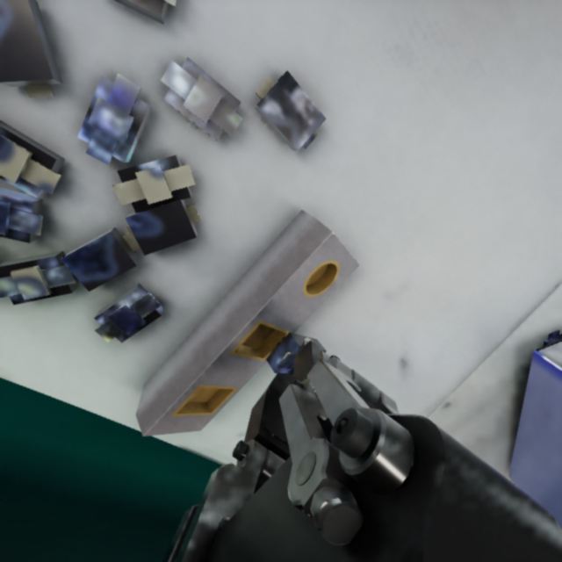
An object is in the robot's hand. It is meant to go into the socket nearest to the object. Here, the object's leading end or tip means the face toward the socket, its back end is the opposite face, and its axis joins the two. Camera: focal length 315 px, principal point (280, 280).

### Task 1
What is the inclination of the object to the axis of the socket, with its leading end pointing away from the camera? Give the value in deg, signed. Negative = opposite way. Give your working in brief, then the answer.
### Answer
If it were straight, the object would be seen about 66° from end-on
It's seen about 62° from end-on
Its back end leans 66 - 62 = 4° toward the camera, so its leading end points away from the camera
=> 4

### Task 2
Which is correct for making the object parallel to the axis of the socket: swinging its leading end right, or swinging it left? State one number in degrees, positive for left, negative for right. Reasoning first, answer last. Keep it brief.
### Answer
Leading end at (292, 348)
10 mm back along its center line: (303, 363)
If it were straight, that would be at (303, 363)
The difference has a component of 0.7 px left
At about 1.98 px/mm, that's 0.7 / 1.98 = 0.4 mm
Its back end leans asin(0.4 / 10) = 2° that way, so its leading end points right
=> 2

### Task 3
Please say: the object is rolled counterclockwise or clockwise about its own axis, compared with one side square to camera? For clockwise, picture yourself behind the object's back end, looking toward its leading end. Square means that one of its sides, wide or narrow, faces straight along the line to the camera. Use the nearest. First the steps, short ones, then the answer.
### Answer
Across its leading end, its midline runs from (281, 361) to (304, 335)
Square to the camera, that would run from (278, 359) to (307, 338)
So it's rolled about 24° counterclockwise
=> Counterclockwise

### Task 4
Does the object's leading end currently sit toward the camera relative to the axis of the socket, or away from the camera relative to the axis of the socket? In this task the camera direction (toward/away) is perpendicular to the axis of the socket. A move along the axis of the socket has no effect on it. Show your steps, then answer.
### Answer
Leading end at (292, 348), socket at (262, 342)
Gap along the axis ≈ 11.6 mm
Pushed straight in, it lands at (280, 333)
Its miss has a component of 4.2 px away from the camera
Scale that way ≈ 0.88 px/mm
Offset = 4.2 / 0.88 = 4.8 mm
=> Away

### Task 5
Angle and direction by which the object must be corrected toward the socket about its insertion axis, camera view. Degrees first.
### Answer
7° clockwise

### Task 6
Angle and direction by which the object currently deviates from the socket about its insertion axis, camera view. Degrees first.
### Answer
7° counterclockwise
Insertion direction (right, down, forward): [-0.55, -0.61, 0.57]
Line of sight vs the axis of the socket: 61°
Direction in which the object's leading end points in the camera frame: [-0.50, -0.60, 0.63]
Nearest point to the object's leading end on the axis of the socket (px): (273, 358)
